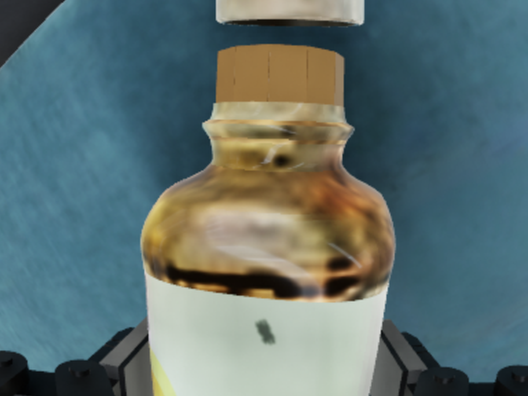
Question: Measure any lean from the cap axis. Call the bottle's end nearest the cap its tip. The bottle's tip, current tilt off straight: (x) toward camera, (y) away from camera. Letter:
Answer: y
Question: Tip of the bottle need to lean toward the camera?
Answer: Yes
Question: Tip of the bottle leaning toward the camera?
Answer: No
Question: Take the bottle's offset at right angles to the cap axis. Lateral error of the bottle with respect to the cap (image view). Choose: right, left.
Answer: Left
